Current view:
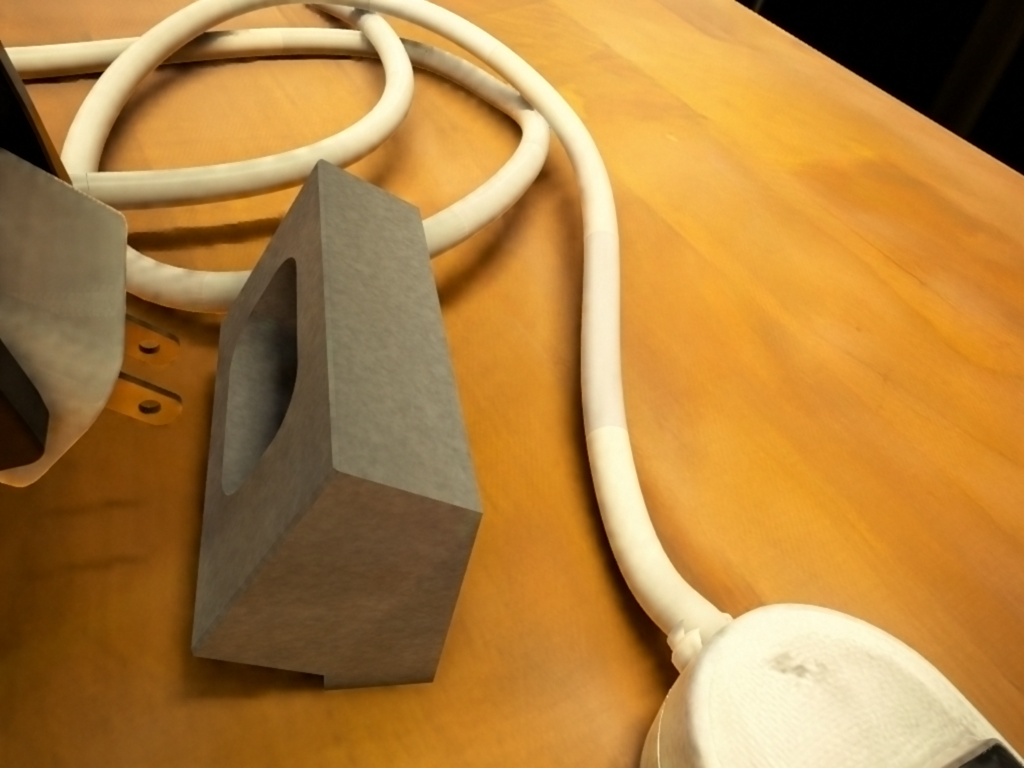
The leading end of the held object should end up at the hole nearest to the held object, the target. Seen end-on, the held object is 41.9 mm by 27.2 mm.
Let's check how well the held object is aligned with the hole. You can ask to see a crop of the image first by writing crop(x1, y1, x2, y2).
crop(0, 180, 510, 690)
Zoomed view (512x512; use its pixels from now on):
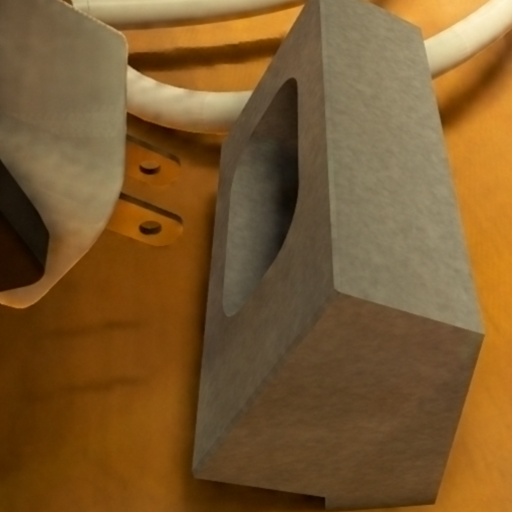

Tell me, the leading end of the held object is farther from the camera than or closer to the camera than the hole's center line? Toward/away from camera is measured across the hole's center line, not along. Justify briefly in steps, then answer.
Leading end at [176, 204], hole at [260, 190]
Gap along the axis ≈ 12.9 mm
Pushed straight in, it lands at [255, 229]
Its miss has a component of 8.0 px closer to the camera
Scale that way ≈ 1.67 px/mm
Offset = 8.0 / 1.67 = 4.8 mm
Final answer: Closer

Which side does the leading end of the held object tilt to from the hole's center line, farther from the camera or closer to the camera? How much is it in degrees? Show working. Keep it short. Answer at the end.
If it were straight, the held object would be seen about 79° from end-on
It's seen about 66° from end-on
Its rear end leans 79 - 66 = 13° closer to the camera, so its leading end points farther from the camera
Final answer: 13° farther

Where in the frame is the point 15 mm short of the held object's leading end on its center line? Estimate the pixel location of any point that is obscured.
[81, 165]

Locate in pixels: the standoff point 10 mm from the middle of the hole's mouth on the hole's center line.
[202, 170]

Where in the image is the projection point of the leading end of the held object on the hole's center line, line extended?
[184, 164]
